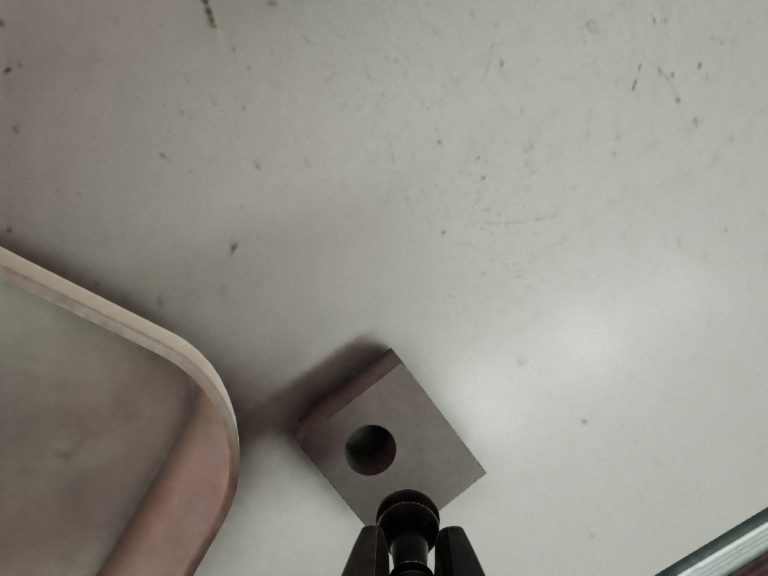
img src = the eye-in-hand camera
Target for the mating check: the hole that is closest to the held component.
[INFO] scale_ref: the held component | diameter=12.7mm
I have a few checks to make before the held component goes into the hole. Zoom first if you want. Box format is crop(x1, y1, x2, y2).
crop(250, 336, 490, 576)
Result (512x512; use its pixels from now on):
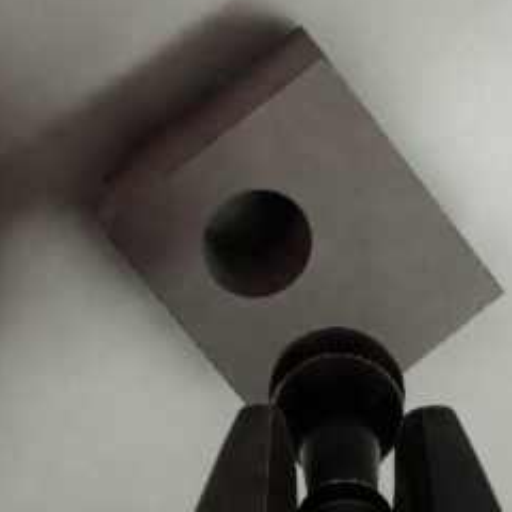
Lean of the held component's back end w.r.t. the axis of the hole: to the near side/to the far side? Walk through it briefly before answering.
Leading end at (335, 381)
10 mm back along its center line: (340, 460)
If it were straight, that would be at (357, 439)
The difference has a component of 14.5 px to the far side
At about 10.97 px/mm, that's 14.5 / 10.97 = 1.3 mm
Its back end leans asin(1.3 / 10) = 7° that way, so its leading end points to the near side
Answer: Far side
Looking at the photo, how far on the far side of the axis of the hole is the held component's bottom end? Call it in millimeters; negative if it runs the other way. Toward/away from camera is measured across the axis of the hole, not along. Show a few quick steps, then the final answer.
Leading end at (335, 381), hole at (257, 243)
Gap along the axis ≈ 30.1 mm
Pushed straight in, it lands at (290, 257)
Its miss has a component of 23.7 px to the far side
Scale that way ≈ 7.96 px/mm
Offset = 23.7 / 7.96 = 3.0 mm
Answer: +3.0
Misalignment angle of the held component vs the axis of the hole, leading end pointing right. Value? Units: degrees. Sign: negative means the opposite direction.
+11
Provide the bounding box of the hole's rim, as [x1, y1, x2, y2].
[201, 189, 312, 298]
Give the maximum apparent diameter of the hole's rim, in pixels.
113
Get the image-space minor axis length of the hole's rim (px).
106
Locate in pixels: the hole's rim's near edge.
(240, 193)
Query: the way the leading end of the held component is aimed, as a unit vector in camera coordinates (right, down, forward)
[0.00, -0.26, 0.97]
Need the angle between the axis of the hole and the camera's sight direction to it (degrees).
22
